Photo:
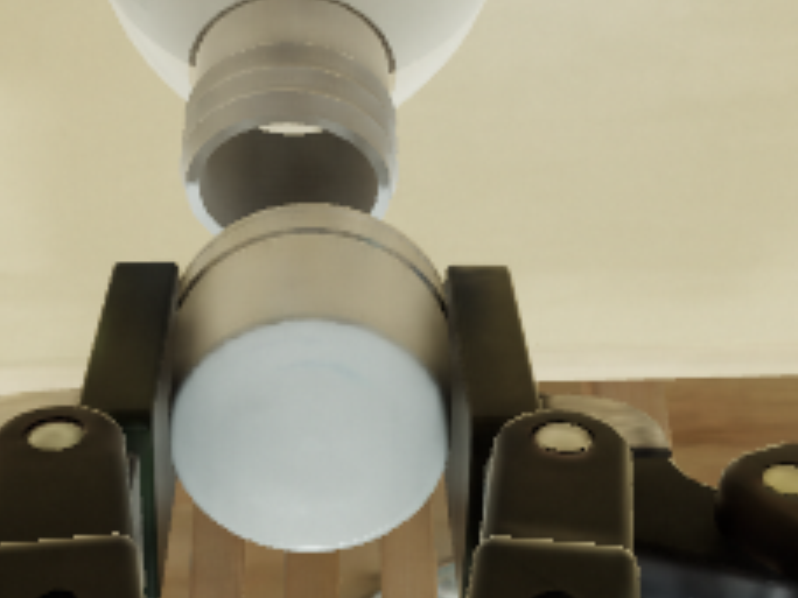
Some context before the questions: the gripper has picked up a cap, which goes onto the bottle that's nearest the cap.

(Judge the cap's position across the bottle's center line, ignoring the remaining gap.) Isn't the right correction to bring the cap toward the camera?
Yes

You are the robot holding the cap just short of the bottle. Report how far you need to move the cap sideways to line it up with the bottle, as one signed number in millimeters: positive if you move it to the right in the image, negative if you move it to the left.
-3.1 mm

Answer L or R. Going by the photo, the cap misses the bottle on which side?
R

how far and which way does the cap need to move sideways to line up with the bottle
3.1 mm left

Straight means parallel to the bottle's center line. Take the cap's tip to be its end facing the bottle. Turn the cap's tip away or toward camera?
toward
